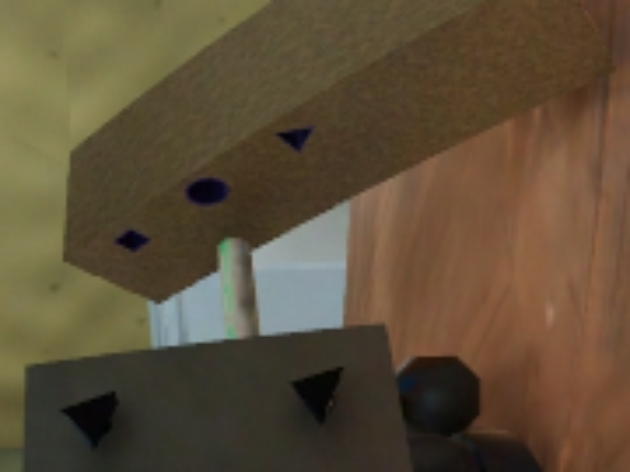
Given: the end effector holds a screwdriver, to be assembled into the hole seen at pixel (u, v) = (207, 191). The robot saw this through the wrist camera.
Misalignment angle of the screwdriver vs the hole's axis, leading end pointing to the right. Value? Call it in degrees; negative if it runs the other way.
0

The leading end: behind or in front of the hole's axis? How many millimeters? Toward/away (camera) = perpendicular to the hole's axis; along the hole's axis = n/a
behind, 10 mm

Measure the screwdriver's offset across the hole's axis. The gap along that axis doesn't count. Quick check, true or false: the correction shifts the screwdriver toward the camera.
True
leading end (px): (233, 247)
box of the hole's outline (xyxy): [188, 179, 226, 203]
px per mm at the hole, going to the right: 4.3
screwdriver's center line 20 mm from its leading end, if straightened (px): (239, 320)
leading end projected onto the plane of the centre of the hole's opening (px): (231, 214)
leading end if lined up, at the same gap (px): (209, 225)
